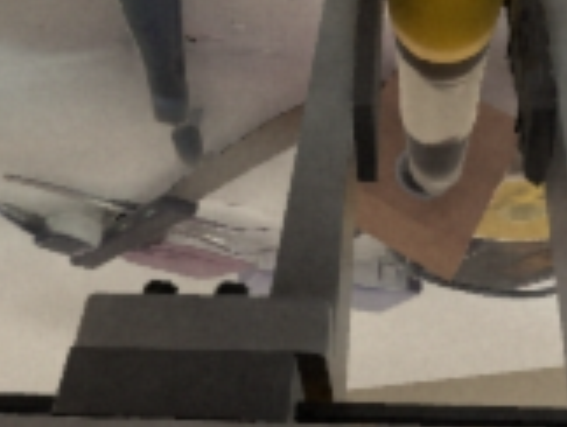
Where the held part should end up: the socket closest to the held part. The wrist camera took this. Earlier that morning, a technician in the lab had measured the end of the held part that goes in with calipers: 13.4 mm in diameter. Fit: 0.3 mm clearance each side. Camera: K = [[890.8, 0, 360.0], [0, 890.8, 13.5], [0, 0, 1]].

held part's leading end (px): x=434, y=185
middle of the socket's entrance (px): x=424, y=171
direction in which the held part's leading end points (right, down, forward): [0.05, 0.54, 0.84]
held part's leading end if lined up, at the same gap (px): x=428, y=156
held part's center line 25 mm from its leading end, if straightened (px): x=447, y=147
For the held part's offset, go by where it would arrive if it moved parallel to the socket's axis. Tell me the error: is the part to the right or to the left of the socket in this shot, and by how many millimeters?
To the right, 4.0 millimeters
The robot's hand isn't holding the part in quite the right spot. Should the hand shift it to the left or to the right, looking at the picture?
It should shift it to the left.
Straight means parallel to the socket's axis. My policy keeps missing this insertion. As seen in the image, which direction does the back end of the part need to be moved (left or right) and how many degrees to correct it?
Right, 6 degrees
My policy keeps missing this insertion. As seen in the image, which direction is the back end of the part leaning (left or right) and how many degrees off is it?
Left, 6 degrees
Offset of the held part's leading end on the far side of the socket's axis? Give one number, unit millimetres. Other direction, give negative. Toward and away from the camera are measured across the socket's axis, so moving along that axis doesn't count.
-7.5
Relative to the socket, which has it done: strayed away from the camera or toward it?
toward
